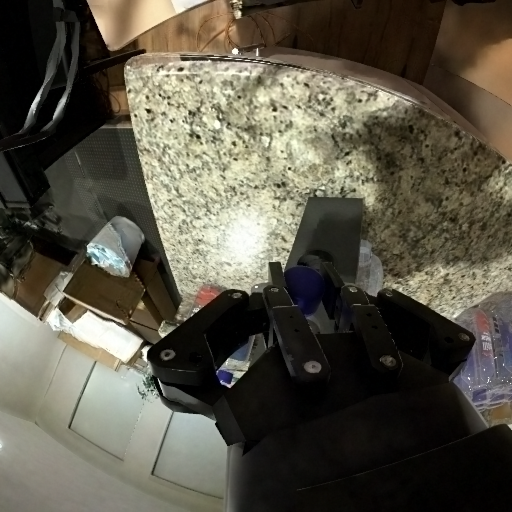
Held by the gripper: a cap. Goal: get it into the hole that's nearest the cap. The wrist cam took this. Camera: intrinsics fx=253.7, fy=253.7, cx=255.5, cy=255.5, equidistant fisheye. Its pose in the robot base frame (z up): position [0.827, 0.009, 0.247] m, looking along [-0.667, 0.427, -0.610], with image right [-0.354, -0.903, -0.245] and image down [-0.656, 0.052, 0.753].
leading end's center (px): [298, 300]
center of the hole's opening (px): [297, 330]
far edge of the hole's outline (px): [292, 312]
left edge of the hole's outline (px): [275, 337]
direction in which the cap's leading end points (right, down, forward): [-0.04, 0.73, 0.68]
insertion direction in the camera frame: [0.27, 0.66, 0.70]
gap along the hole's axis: 31 mm
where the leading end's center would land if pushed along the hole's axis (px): [303, 321]
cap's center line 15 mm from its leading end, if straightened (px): [294, 287]
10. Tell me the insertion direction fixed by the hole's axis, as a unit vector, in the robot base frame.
[-1.00, 0.09, 0.00]
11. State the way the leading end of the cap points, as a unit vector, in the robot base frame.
[-0.92, 0.37, 0.15]
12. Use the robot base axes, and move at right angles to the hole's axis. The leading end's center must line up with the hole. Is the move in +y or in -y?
+y
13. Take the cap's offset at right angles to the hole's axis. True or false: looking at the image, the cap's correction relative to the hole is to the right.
False
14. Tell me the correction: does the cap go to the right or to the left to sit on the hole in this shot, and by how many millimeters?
To the left, 6 millimeters
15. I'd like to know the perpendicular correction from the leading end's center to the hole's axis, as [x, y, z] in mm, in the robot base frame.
[0.3, 3.2, 8.8]
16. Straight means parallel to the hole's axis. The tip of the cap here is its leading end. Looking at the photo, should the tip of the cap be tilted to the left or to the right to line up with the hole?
To the right.
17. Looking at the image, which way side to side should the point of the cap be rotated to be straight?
Right
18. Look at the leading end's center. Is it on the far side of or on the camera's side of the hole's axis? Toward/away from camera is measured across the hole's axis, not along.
far side
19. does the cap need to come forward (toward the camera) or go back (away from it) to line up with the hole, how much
forward, 7 mm
